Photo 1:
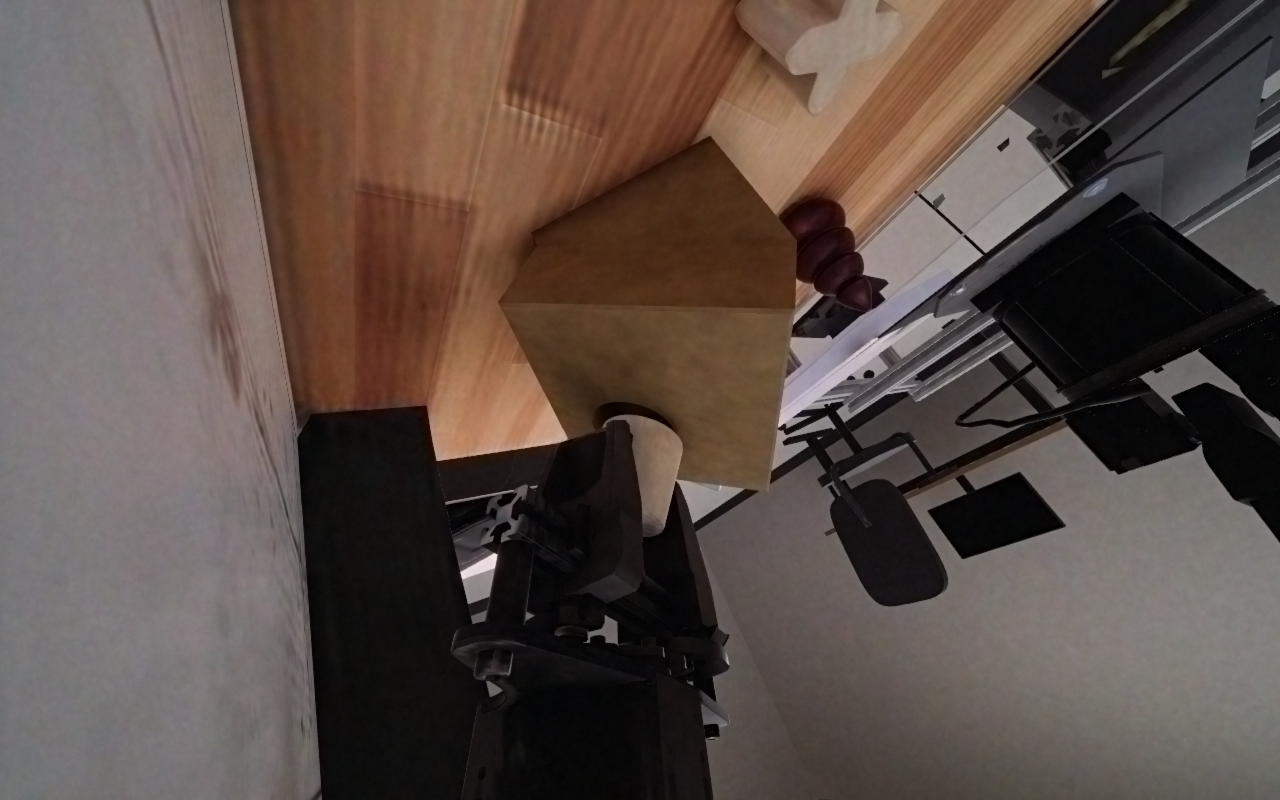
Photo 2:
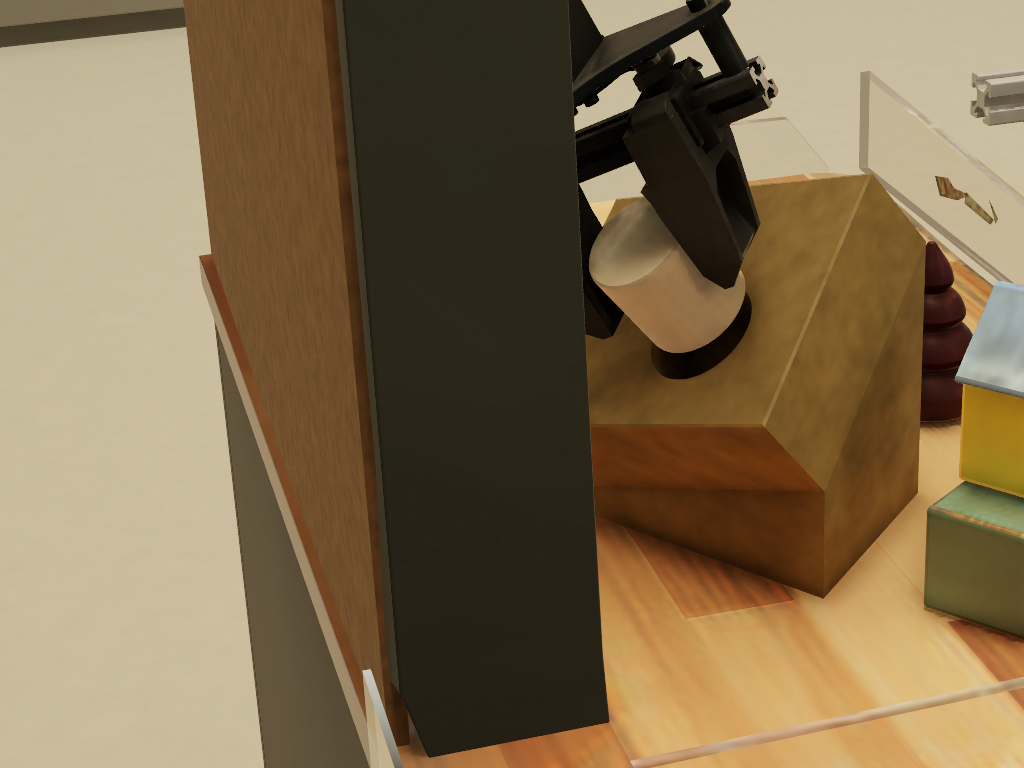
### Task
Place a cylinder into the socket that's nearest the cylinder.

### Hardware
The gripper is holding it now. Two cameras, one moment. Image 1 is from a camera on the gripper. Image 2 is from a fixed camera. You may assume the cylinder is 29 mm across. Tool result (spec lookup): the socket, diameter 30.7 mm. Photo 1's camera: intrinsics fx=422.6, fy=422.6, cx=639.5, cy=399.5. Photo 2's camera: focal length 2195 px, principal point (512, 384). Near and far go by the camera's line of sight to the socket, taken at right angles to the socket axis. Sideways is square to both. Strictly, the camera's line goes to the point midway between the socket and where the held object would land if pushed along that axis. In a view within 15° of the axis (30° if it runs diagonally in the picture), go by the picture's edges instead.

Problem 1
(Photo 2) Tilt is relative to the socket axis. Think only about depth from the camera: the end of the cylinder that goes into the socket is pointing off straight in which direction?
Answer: Away from the camera
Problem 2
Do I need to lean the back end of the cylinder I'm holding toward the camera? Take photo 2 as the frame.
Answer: No.
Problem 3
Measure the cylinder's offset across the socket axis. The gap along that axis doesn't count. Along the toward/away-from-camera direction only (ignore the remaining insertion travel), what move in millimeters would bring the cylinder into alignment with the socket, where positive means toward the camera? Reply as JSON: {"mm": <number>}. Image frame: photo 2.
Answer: {"mm": 3.0}
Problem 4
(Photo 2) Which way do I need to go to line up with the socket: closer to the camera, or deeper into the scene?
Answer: Closer to the camera.
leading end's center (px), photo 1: (642, 438)
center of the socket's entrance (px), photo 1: (632, 429)
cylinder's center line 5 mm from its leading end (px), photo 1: (638, 450)
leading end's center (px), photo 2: (698, 308)
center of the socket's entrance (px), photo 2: (700, 330)
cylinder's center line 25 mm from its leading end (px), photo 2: (645, 251)
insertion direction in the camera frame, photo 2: [0.59, 0.57, 0.57]
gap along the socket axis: 3.5 mm
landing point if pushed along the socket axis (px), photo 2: (706, 316)
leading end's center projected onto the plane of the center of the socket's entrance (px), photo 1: (645, 429)
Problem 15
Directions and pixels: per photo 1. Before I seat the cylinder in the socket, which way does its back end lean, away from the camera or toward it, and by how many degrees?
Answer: Away from the camera, by 2.0 degrees.
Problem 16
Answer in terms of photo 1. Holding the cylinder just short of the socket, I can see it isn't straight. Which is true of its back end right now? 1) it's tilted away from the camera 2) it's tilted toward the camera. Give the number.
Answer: 1
